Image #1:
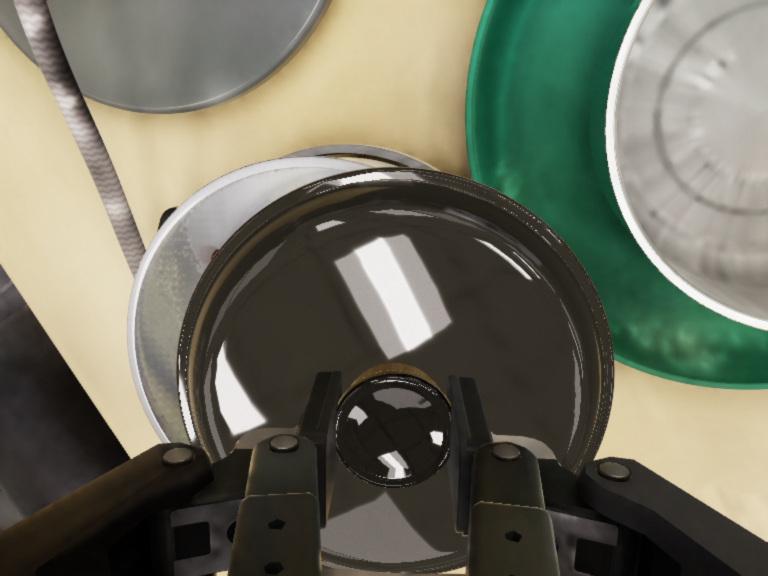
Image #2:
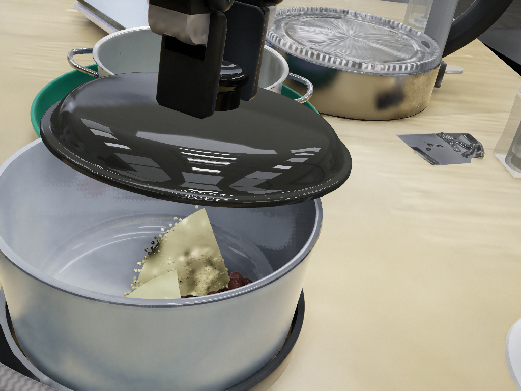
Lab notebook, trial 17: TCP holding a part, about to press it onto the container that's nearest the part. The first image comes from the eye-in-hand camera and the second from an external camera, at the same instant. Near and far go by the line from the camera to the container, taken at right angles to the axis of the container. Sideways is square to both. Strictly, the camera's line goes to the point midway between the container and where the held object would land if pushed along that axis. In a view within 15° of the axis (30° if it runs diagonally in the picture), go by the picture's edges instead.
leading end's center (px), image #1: [394, 387]
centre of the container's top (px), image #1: [314, 363]
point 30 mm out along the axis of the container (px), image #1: [285, 406]
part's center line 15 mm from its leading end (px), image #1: [394, 409]
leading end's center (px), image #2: [202, 135]
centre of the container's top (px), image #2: [162, 188]
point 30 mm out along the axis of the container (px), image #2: [164, 116]
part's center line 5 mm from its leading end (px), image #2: [203, 123]
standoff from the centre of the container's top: 12.1 mm
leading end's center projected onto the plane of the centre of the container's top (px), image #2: [200, 161]
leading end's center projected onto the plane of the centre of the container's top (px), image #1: [399, 370]
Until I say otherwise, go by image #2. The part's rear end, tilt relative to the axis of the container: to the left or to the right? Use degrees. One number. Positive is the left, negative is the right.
-3
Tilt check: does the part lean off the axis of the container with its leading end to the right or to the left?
left
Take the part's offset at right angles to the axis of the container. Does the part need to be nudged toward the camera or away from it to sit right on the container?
Toward it
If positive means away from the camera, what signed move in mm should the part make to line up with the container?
-21.7 mm
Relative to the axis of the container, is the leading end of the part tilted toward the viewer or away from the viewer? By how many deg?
toward, 7°
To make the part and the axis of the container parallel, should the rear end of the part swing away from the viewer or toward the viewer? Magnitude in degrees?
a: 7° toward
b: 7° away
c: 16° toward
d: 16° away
a
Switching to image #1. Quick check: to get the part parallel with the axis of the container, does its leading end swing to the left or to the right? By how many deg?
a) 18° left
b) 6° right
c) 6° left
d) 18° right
b
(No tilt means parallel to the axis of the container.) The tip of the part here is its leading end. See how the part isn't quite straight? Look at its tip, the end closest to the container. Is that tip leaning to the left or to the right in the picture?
Left
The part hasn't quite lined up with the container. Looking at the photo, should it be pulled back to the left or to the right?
It should be pulled back to the left.
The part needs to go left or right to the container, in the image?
Left
